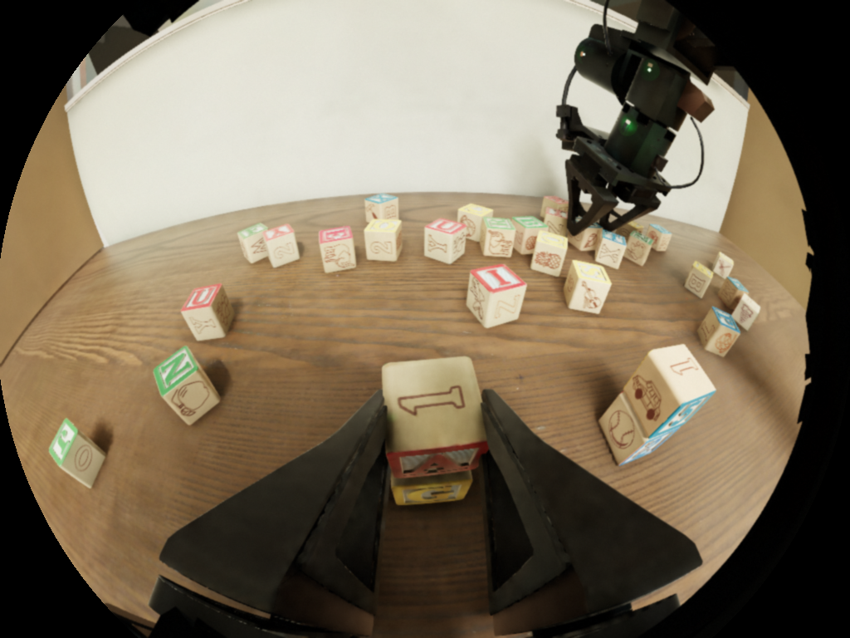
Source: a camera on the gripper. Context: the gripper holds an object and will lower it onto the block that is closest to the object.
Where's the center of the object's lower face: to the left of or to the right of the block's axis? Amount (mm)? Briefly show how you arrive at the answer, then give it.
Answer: Lower end at (430, 437), block at (428, 447)
Gap along the axis ≈ 4.0 mm
Pushed straight on, it lands at (430, 441)
Its miss has a component of 1.1 px to the right
Scale that way ≈ 2.6 px/mm
Offset = 1.1 / 2.6 = 0.4 mm
Answer: right, 0.4 mm
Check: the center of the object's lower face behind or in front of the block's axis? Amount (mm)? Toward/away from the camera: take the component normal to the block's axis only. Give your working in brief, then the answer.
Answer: Lower end at (430, 437), block at (428, 447)
Gap along the axis ≈ 4.0 mm
Pushed straight on, it lands at (430, 441)
Its miss has a component of 6.1 px away from the viewer
Scale that way ≈ 2.29 px/mm
Offset = 6.1 / 2.29 = 2.7 mm
Answer: behind, 2.7 mm
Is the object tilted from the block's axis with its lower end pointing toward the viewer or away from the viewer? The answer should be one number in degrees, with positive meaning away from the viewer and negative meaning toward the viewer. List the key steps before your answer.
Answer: Lower end at (430, 437)
30 mm back along its center line: (433, 399)
If it were straight, that would be at (433, 392)
The difference has a component of 7.0 px toward the viewer
At about 2.78 px/mm, that's 7.0 / 2.78 = 2.5 mm
Its rear end leans asin(2.5 / 30) = 5° that way, so its lower end points away from the viewer
Answer: 5
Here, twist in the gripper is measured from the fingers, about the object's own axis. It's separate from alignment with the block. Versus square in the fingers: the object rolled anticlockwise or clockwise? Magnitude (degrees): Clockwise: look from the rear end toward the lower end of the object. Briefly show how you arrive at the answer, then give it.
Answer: Across its lower end, its midline runs from (392, 440) to (467, 432)
Square in the fingers, that would run from (392, 436) to (468, 437)
So it's rolled about 8° anticlockwise
Answer: anticlockwise, 8°
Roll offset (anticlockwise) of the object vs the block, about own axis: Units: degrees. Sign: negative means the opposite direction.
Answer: 1
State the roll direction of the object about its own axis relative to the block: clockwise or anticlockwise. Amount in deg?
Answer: anticlockwise, 1°
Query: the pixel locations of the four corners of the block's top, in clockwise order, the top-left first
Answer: (389, 416), (459, 411), (472, 480), (392, 487)
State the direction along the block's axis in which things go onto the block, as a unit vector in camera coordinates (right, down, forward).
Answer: [-0.02, 0.76, 0.65]
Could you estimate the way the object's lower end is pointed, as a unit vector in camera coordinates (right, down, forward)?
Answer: [-0.02, 0.70, 0.71]
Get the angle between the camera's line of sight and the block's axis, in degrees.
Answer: 24°
